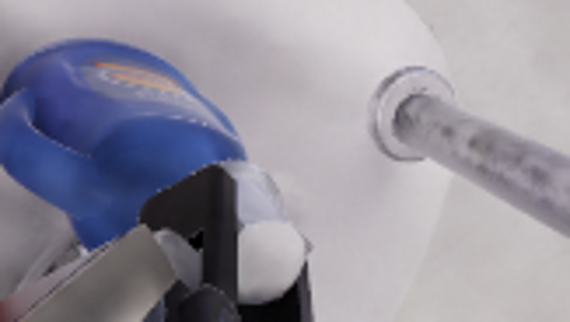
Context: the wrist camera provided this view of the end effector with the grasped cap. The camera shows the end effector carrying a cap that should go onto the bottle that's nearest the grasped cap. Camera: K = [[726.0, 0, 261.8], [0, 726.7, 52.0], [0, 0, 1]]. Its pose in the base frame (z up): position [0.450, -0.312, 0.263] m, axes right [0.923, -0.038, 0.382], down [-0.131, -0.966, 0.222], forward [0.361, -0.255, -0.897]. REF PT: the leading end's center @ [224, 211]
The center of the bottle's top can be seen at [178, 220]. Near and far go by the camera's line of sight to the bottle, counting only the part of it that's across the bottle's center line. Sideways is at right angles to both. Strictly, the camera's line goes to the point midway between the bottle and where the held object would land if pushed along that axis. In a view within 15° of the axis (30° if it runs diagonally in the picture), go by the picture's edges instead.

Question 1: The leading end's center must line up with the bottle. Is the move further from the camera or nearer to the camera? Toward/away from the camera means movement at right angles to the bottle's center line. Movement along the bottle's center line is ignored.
further
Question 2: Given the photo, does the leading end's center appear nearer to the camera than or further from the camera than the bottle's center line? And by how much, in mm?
nearer, 3 mm
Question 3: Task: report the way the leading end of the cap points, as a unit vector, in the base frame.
[0.00, 0.03, -1.00]
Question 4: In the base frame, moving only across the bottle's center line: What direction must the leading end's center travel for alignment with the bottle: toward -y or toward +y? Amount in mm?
-y, 7 mm
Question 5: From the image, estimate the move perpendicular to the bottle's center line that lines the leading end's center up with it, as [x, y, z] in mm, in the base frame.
[-7.7, -7.3, 0.0]
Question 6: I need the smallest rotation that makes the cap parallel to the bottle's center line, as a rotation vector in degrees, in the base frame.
[-2, 0, 0]
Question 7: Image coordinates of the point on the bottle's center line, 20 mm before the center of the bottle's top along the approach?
[202, 258]
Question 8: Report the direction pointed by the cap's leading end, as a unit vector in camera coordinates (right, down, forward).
[-0.38, -0.25, 0.89]
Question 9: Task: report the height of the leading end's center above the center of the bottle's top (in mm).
14 mm
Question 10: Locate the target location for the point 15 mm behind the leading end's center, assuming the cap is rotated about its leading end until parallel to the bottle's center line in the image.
[248, 240]
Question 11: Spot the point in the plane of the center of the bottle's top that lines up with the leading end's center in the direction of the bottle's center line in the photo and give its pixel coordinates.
[205, 187]
